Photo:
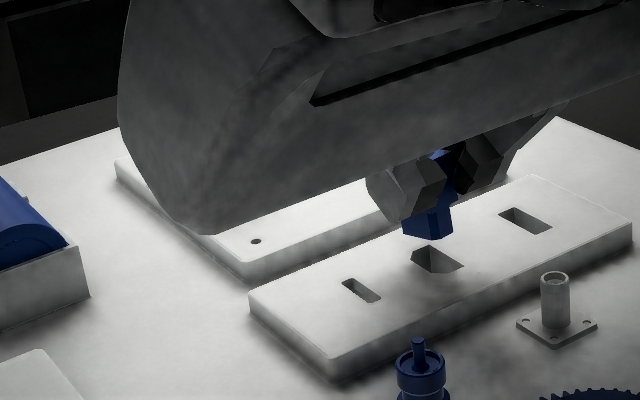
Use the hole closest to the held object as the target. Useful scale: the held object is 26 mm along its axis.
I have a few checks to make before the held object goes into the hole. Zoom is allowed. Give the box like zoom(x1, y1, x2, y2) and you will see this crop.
zoom(360, 180, 500, 320)
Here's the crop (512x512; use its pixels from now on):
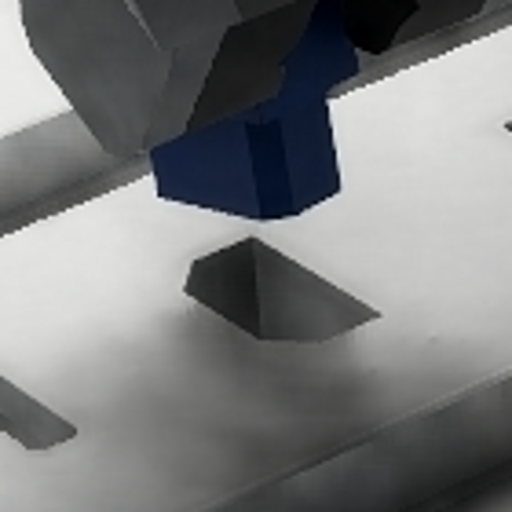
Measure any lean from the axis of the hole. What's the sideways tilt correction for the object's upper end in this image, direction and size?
Right, 4.1°
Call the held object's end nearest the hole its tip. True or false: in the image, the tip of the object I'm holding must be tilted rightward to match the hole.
False
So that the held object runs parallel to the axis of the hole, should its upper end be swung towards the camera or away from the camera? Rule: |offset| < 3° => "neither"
towards
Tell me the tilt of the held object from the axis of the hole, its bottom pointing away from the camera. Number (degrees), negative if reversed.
-6.7
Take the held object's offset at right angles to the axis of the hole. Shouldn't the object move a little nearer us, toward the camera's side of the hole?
Yes
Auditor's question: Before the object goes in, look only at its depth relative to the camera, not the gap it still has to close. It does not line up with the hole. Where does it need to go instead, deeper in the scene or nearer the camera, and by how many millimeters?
Nearer the camera, 1.4 mm
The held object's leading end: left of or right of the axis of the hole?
left
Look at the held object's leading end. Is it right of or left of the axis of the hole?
left
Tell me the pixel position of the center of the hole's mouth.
(269, 294)
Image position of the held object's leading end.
(241, 192)
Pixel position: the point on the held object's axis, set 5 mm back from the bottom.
(232, 138)
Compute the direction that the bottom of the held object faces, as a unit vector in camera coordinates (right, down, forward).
[0.18, 0.92, 0.34]
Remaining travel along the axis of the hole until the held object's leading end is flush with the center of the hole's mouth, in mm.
9.4 mm
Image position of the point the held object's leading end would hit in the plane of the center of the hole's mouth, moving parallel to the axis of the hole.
(249, 287)
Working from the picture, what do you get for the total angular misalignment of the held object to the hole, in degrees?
7.9
